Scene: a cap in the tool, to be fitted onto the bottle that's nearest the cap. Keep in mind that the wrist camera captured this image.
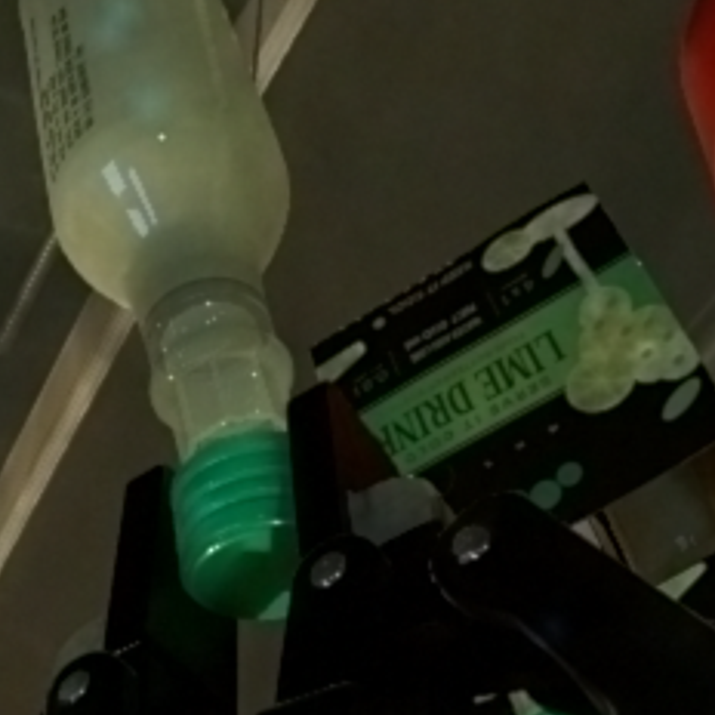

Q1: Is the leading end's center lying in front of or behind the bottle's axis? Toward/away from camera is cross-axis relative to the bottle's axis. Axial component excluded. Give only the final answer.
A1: in front
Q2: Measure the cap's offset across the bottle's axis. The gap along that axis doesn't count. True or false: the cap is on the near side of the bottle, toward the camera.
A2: True
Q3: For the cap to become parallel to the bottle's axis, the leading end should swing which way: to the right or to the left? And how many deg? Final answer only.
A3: left, 6°
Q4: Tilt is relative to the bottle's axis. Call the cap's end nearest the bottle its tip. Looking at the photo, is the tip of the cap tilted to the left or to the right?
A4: To the right.
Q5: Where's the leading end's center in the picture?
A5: (255, 481)
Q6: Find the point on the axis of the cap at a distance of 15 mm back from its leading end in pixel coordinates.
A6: (268, 563)
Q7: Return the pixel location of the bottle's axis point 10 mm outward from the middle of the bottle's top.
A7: (255, 500)
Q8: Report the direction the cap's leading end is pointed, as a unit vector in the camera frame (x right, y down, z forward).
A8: [-0.15, -0.71, 0.68]
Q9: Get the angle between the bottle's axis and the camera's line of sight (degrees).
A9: 51°
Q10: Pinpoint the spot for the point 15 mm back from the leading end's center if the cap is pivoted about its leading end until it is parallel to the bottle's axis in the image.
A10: (278, 560)
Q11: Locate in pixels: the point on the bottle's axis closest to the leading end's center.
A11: (262, 524)
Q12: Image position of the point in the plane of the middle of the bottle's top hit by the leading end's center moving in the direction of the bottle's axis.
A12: (235, 410)
